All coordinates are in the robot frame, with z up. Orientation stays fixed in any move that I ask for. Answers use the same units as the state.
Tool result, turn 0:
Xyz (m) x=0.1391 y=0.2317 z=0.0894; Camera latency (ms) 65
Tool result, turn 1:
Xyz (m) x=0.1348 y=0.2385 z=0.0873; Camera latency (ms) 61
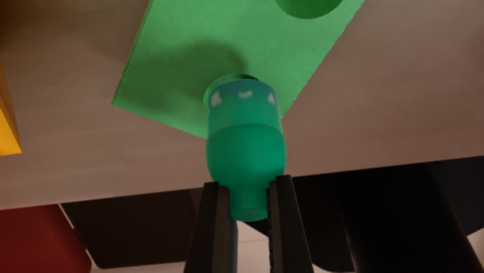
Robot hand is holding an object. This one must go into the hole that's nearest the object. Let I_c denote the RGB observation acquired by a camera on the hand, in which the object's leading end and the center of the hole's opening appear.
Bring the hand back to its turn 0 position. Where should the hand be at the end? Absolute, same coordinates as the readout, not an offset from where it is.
x=0.1391 y=0.2317 z=0.0894
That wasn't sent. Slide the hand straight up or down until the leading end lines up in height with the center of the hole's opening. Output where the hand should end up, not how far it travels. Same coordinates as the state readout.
x=0.1348 y=0.2385 z=0.0681
